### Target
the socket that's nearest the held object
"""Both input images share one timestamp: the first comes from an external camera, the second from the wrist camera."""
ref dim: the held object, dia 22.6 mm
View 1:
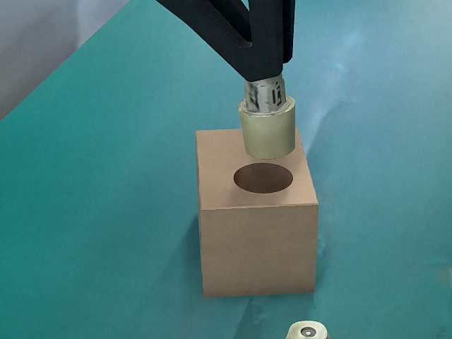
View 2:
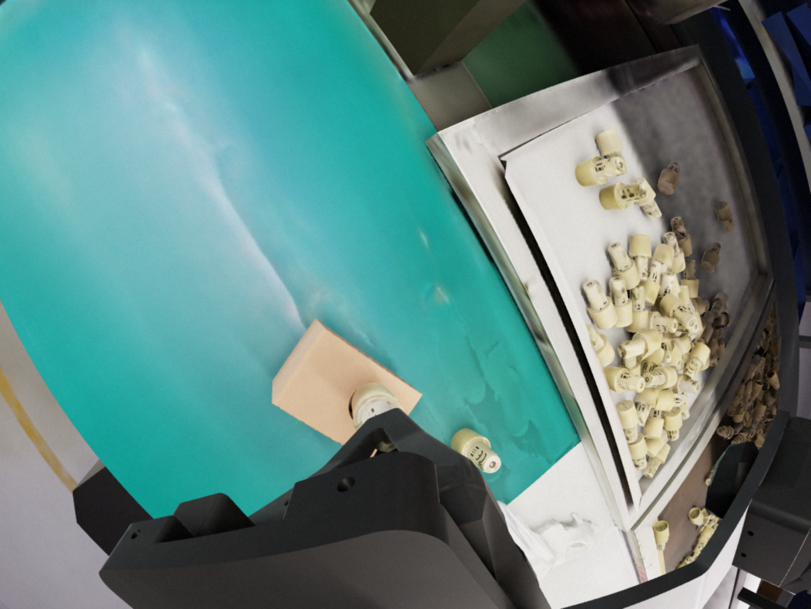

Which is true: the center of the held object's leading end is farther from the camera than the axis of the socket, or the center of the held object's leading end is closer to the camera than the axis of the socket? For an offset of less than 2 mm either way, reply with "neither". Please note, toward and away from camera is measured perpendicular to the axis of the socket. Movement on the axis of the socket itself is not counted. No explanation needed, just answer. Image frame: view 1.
Farther
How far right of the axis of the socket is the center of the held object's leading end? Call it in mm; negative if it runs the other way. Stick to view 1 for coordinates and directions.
2.7
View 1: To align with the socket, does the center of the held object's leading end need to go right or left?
Left
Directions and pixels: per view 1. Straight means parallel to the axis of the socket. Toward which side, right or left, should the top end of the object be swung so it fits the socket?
right
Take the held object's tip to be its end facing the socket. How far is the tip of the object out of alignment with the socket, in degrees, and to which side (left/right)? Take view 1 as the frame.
5 degrees, right
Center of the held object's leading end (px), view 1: (270, 148)
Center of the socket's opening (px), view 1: (263, 177)
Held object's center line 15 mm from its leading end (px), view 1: (267, 114)
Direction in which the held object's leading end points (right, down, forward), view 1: [0.10, 0.88, 0.47]
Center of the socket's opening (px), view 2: (371, 405)
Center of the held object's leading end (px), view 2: (372, 402)
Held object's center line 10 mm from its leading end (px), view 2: (375, 409)
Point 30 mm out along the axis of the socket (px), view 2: (388, 427)
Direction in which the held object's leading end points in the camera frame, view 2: [-0.23, -0.11, 0.97]
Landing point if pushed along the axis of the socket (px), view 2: (367, 395)
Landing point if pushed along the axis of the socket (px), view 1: (269, 170)
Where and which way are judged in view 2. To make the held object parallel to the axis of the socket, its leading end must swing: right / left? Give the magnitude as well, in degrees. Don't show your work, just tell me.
6 degrees left
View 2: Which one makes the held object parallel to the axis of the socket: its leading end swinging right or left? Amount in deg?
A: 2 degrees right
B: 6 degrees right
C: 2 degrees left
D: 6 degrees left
D
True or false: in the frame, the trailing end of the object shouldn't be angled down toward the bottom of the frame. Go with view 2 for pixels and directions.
True
